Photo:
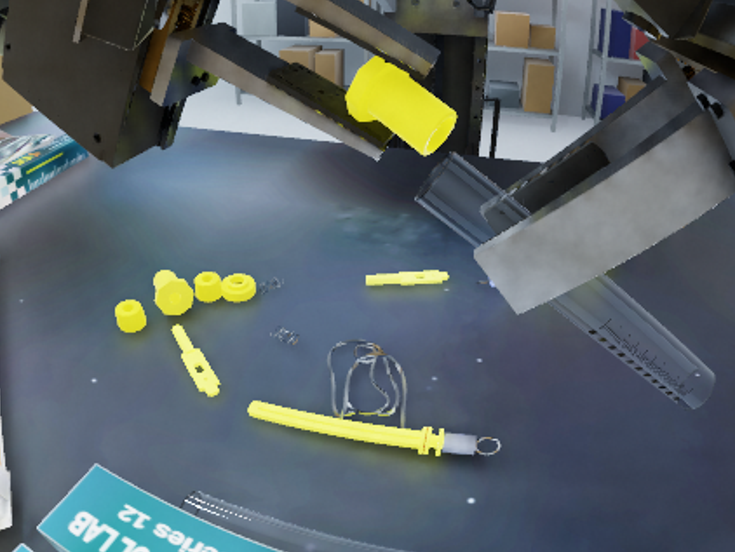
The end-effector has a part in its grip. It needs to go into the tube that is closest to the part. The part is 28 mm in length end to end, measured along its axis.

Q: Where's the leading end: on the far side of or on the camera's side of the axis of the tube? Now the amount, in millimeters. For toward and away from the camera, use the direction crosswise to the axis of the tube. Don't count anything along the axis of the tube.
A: Unclear from this view: probably between 15 mm to the camera's side and 1 mm to the far side. A closer look or another angle would help.
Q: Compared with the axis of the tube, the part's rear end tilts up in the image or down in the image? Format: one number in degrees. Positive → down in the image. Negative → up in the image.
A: -1
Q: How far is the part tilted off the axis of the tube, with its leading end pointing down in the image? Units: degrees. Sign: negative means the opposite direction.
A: 1
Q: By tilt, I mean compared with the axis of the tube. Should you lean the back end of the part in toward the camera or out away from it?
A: toward
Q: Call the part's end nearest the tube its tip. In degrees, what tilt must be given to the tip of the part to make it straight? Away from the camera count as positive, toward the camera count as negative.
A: +22°
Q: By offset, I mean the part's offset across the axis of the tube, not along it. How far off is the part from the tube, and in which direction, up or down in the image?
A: 11 mm up
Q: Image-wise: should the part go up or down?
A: Down
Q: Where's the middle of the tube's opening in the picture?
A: (433, 175)
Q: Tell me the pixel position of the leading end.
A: (440, 134)
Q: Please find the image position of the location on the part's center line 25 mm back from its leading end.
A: (380, 88)
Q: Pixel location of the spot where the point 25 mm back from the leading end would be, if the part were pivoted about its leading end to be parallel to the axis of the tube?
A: (373, 83)
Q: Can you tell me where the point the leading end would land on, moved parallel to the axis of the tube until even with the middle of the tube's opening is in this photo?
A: (456, 146)
